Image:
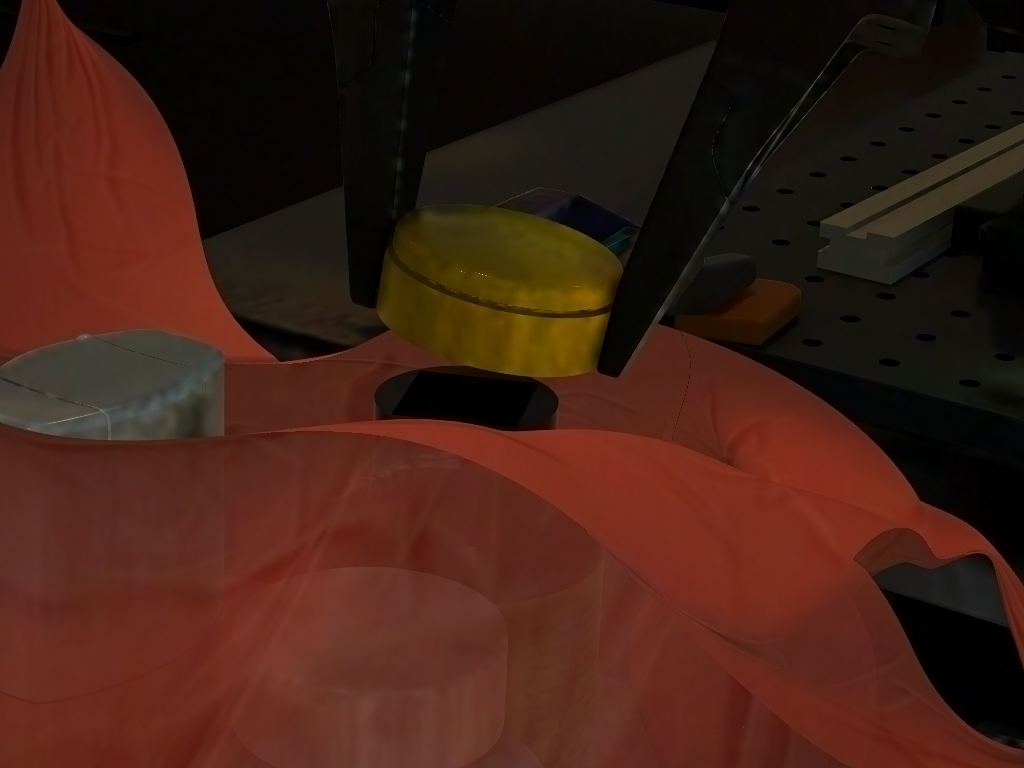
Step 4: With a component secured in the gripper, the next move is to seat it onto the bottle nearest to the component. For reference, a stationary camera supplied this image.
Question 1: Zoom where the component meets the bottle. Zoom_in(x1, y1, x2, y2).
zoom_in(270, 140, 670, 540)
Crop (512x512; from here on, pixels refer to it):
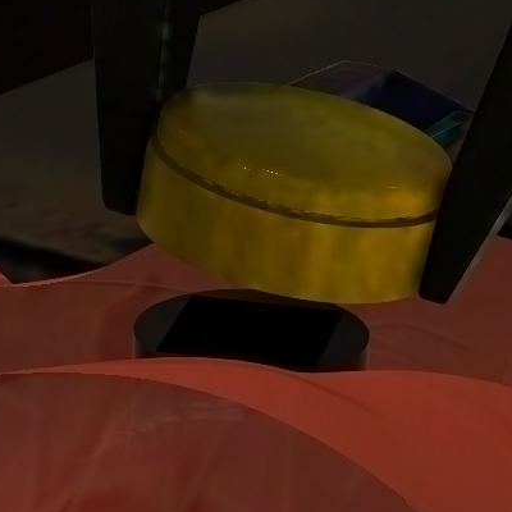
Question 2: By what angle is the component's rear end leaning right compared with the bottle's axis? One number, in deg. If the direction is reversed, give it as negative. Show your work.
Leading end at [285, 239]
10 mm back along its center line: [301, 168]
If it were straight, that would be at [288, 166]
The difference has a component of 12.7 px right
At about 7.77 px/mm, that's 12.7 / 7.77 = 1.6 mm
Its rear end leans asin(1.6 / 10) = 9° that way, so its leading end points left
Answer: +9
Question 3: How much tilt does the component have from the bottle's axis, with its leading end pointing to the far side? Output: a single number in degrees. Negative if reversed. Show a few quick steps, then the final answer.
Leading end at [285, 239]
10 mm back along its center line: [301, 168]
If it were straight, that would be at [288, 166]
The difference has a component of 0.3 px to the near side
At about 2.47 px/mm, that's 0.3 / 2.47 = 0.1 mm
Its rear end leans asin(0.1 / 10) = 1° that way, so its leading end points to the far side
Answer: +1
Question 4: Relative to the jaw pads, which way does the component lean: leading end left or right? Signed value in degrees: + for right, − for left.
0
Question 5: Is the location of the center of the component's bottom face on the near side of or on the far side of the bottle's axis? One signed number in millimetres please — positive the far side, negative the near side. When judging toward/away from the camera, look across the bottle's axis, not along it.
-1.0
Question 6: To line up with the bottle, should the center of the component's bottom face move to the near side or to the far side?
far side
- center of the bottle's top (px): [251, 330]
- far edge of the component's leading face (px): [287, 188]
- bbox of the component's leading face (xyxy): [135, 180, 433, 303]
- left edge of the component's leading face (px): [135, 209]
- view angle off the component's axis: 70°
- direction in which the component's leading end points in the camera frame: [-0.21, 0.91, 0.37]
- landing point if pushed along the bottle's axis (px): [281, 334]
